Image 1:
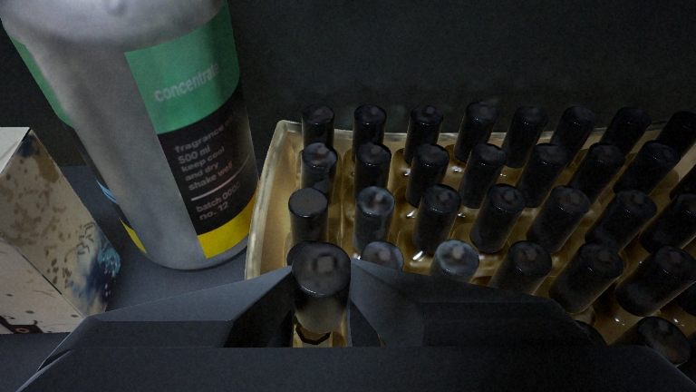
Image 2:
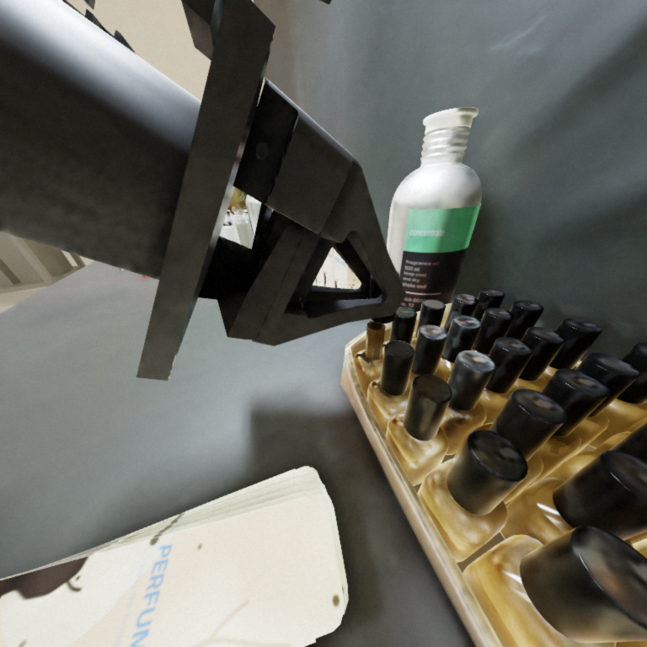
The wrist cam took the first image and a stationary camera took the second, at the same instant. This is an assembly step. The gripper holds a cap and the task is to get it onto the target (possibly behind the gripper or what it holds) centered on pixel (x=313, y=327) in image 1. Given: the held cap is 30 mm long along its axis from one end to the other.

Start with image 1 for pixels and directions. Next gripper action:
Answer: Tilt the cap's top 5° further from the camera, pivoting on its bottom. Move the cap 2.4 mm to the left and 2.8 mm nearer to the camera. Then guide it straight on.
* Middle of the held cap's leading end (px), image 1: [320, 309]
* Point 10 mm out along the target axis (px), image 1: [313, 313]
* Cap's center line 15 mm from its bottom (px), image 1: [321, 290]
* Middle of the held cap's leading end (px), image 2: [382, 317]
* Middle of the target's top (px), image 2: [376, 325]
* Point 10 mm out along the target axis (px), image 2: [377, 311]
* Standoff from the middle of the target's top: 6.6 mm
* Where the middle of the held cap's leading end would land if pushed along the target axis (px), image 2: [381, 325]
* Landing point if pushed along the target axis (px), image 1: [321, 318]

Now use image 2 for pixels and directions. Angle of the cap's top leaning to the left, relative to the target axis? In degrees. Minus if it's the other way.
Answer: 3
